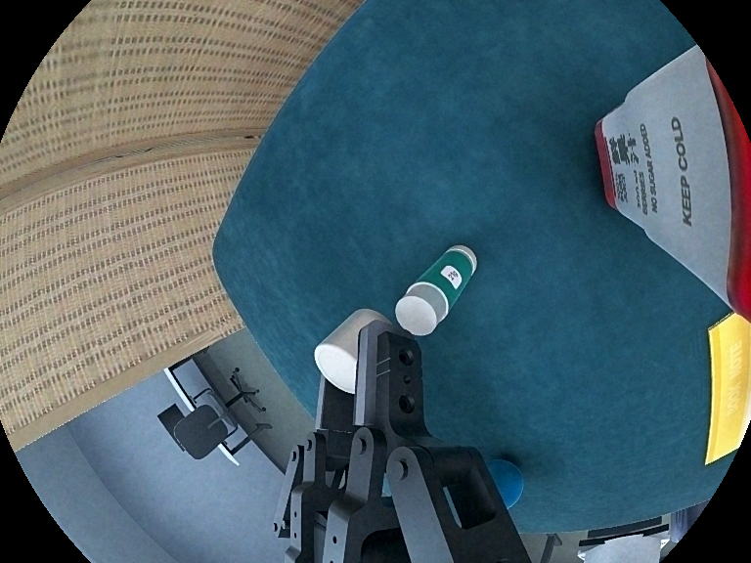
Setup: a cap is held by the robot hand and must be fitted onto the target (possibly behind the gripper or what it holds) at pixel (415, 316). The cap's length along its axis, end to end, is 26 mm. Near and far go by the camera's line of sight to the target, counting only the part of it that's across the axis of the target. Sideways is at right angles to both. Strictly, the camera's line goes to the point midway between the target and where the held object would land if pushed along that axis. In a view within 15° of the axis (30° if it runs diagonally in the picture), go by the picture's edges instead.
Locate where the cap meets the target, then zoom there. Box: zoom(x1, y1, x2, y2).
zoom(300, 240, 460, 400)
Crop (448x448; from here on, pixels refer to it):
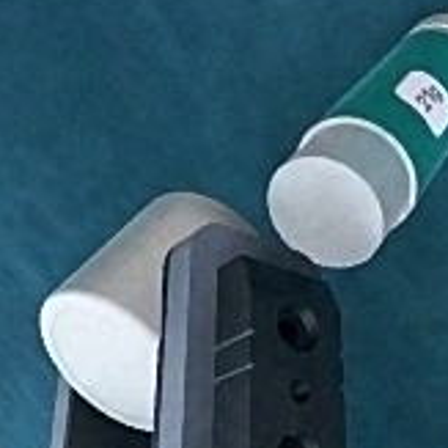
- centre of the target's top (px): [323, 214]
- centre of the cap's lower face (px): [206, 260]
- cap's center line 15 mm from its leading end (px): [154, 318]
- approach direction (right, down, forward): [0.53, -0.38, 0.76]
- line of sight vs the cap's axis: 49°
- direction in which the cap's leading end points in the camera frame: [0.50, -0.44, 0.75]
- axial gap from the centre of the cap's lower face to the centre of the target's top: 21 mm
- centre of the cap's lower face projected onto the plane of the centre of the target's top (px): [271, 197]
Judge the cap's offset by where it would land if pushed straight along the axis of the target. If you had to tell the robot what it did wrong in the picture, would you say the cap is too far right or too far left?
I'd say it's too far left.
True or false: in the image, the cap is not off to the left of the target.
False
